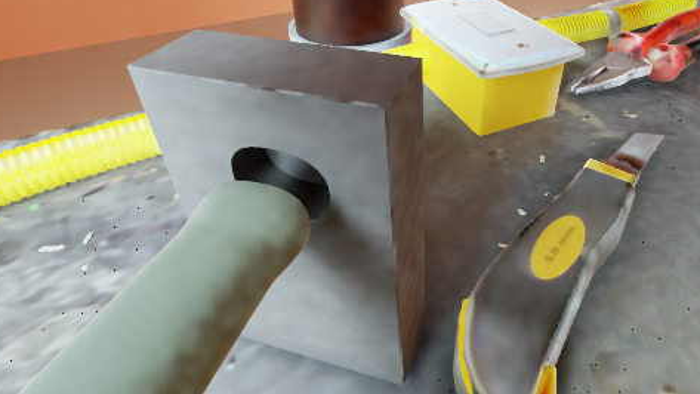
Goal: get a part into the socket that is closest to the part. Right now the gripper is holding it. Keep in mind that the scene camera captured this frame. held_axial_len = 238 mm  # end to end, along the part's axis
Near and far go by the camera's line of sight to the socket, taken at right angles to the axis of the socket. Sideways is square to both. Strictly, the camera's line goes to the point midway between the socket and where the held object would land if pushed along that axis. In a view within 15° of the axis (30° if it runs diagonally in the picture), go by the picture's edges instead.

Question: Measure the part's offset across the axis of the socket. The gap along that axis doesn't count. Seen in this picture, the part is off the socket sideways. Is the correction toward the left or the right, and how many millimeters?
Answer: Toward the left, 1.5 mm
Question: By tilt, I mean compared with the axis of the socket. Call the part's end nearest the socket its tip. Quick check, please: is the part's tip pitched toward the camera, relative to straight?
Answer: No
